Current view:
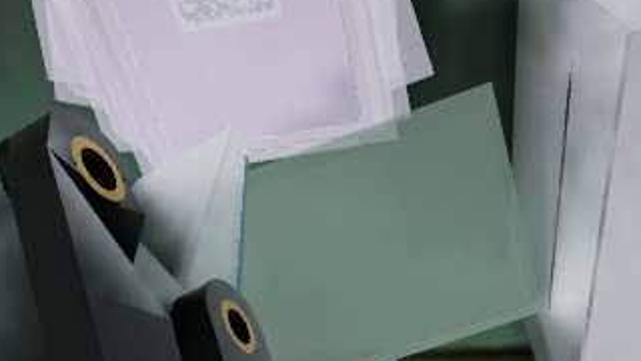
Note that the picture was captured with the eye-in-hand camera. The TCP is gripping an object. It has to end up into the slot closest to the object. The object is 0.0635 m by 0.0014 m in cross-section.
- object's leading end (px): (520, 210)
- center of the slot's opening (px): (558, 208)
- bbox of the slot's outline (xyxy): [547, 61, 571, 318]
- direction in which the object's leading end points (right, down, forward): [0.94, -0.33, -0.09]
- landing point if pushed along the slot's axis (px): (552, 208)
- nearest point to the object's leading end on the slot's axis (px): (524, 211)

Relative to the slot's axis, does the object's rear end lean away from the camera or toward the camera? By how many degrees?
away, 0.1°

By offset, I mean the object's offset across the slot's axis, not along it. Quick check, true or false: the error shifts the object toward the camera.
False

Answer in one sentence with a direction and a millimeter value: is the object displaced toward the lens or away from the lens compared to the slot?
It is displaced 5.4 mm away from the lens.
